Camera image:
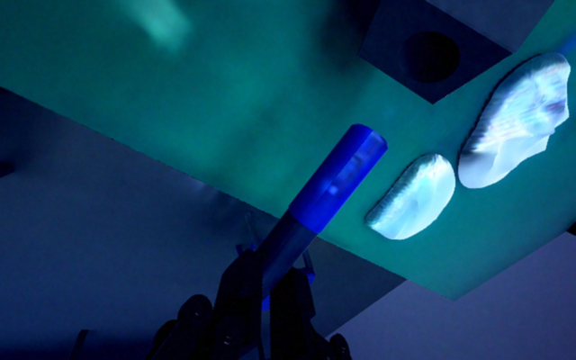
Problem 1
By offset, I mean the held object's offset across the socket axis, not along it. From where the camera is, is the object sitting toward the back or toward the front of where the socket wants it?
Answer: back
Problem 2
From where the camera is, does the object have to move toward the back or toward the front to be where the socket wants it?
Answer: front
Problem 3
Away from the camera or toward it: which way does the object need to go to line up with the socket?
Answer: toward
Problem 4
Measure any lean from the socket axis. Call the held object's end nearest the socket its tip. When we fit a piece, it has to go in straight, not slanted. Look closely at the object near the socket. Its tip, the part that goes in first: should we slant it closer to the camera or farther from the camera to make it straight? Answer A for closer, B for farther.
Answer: B
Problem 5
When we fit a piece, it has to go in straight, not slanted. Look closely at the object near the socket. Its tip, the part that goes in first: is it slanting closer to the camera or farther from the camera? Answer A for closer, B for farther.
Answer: A
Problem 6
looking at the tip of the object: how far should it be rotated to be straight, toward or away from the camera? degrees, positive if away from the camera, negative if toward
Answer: +10°
